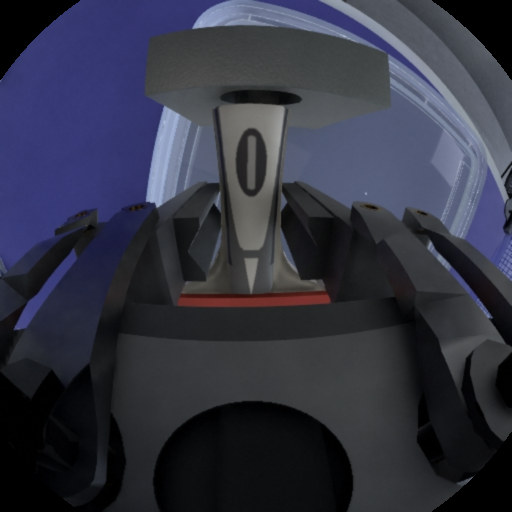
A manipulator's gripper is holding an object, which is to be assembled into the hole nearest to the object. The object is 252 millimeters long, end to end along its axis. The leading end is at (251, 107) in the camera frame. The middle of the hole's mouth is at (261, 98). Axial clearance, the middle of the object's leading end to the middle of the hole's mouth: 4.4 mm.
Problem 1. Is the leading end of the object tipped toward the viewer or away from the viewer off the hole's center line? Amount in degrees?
toward, 3°
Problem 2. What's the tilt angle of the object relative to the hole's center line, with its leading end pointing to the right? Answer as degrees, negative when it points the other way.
0
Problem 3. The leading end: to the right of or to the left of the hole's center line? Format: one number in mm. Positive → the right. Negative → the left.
-4.3
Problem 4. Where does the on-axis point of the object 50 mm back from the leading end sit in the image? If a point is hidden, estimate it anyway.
(250, 210)
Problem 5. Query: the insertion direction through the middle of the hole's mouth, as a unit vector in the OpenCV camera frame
[0.01, -0.90, -0.44]
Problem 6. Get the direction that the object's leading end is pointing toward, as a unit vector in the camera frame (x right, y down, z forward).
[0.01, -0.87, -0.50]
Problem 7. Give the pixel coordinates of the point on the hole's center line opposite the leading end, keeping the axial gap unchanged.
(261, 106)
